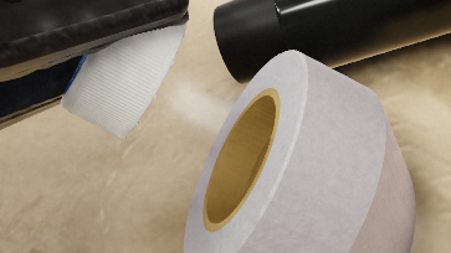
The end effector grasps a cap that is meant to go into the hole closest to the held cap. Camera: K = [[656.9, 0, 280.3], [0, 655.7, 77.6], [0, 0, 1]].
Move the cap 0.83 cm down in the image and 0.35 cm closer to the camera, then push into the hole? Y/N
Yes. It's already straight, so go ahead.
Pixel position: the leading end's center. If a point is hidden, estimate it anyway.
[154, 77]
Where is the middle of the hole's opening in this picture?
[239, 157]
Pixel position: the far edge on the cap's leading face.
[146, 75]
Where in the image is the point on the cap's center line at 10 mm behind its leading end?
[113, 56]
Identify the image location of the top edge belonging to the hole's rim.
[268, 95]
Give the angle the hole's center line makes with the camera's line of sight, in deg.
73
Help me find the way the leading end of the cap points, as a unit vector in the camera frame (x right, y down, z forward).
[0.84, 0.46, 0.30]
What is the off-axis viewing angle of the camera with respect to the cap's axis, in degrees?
82
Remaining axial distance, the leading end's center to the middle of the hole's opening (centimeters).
2.47 cm
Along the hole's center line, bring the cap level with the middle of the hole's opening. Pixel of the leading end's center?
[251, 122]
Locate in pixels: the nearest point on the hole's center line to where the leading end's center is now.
[140, 112]
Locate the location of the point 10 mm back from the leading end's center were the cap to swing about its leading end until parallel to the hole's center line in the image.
[112, 57]
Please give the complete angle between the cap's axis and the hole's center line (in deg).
2
